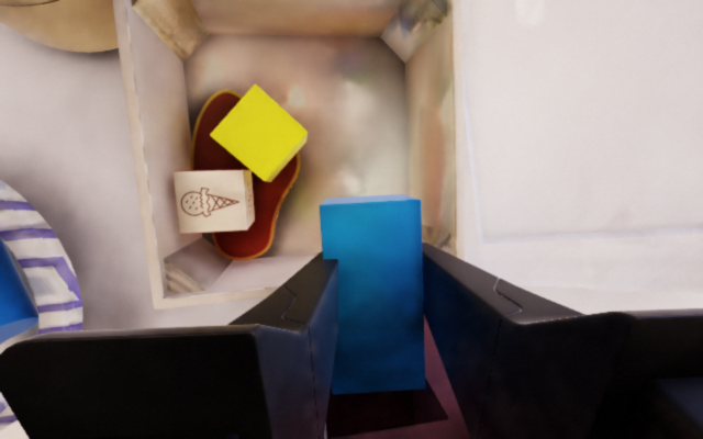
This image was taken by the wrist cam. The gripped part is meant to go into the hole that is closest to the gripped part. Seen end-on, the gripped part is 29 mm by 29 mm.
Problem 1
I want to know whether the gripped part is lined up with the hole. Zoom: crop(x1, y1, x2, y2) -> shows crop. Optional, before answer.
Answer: crop(200, 29, 610, 439)
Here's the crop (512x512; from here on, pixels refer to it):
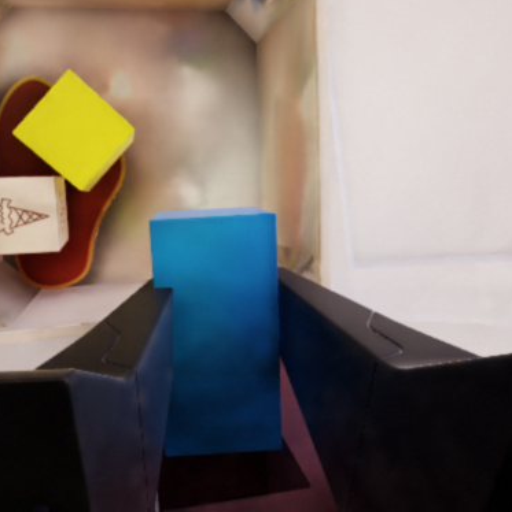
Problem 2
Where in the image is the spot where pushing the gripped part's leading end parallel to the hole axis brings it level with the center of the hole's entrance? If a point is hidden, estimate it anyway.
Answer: (218, 421)
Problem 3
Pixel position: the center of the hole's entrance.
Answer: (219, 448)
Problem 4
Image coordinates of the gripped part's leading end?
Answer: (218, 419)
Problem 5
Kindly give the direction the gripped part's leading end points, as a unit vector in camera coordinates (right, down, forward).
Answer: [0.05, 0.99, 0.13]
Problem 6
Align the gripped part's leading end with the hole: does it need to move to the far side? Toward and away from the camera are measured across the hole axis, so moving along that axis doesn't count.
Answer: no
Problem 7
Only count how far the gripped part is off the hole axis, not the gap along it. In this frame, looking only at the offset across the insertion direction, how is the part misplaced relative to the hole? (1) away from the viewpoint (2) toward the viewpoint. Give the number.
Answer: 1
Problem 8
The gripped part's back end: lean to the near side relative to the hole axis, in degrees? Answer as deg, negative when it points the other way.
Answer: 0
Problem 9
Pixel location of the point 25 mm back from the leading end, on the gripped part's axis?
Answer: (214, 335)
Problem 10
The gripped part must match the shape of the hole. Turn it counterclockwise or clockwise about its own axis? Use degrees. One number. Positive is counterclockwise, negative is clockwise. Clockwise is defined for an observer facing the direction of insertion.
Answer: 6
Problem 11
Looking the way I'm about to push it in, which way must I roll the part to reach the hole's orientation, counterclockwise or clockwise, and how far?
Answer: Counterclockwise, 6°.
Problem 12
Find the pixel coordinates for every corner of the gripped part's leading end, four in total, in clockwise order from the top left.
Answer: (168, 395), (259, 389), (282, 450), (164, 457)
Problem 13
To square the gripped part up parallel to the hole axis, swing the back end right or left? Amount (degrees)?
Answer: 1° left
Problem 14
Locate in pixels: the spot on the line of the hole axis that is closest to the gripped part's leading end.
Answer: (219, 445)
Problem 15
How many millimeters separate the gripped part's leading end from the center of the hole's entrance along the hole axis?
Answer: 0.6 mm
